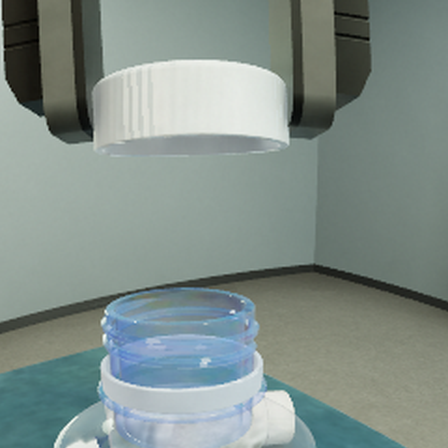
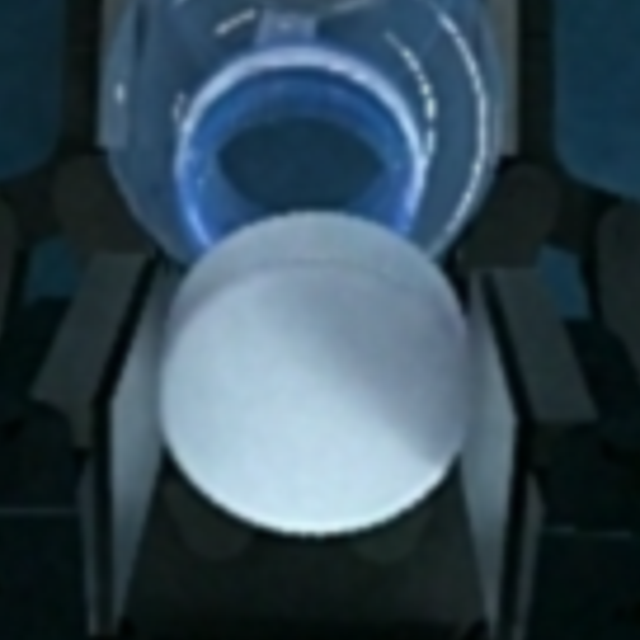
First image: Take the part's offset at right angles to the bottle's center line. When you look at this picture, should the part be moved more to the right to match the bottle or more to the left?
left

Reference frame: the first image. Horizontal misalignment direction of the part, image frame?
right

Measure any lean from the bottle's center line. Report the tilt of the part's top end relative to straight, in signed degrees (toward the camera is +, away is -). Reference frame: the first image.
-4°

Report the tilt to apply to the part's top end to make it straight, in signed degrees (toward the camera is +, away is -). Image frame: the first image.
+4°

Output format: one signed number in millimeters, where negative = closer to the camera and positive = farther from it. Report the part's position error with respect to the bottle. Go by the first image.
-3.1

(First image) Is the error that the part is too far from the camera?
No
